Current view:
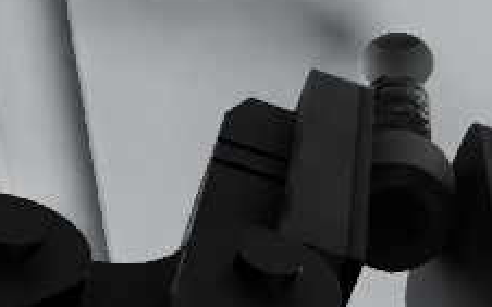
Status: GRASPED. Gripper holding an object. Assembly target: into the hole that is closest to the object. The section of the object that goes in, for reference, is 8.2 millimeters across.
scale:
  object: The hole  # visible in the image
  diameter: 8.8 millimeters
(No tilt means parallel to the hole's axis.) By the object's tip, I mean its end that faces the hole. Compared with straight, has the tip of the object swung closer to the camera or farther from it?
farther
